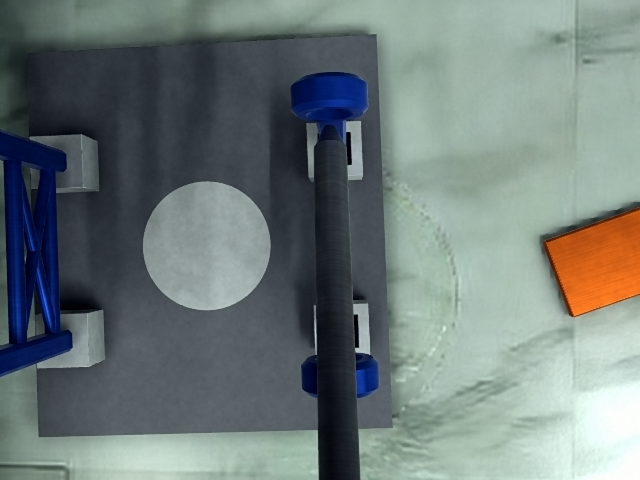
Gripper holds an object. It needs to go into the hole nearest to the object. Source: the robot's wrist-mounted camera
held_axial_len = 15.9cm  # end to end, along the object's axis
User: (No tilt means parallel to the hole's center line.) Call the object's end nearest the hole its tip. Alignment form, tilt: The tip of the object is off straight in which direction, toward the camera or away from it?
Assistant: The tip is off straight by 23° away from the camera.
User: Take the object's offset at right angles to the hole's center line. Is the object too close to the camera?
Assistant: No.
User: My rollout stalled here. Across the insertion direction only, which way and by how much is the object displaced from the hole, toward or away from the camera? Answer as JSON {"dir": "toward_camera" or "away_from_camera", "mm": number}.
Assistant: {"dir": "away_from_camera", "mm": 2.5}
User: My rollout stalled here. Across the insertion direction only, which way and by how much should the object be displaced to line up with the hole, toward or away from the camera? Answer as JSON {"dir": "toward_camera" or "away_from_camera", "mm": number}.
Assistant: {"dir": "toward_camera", "mm": 2.5}
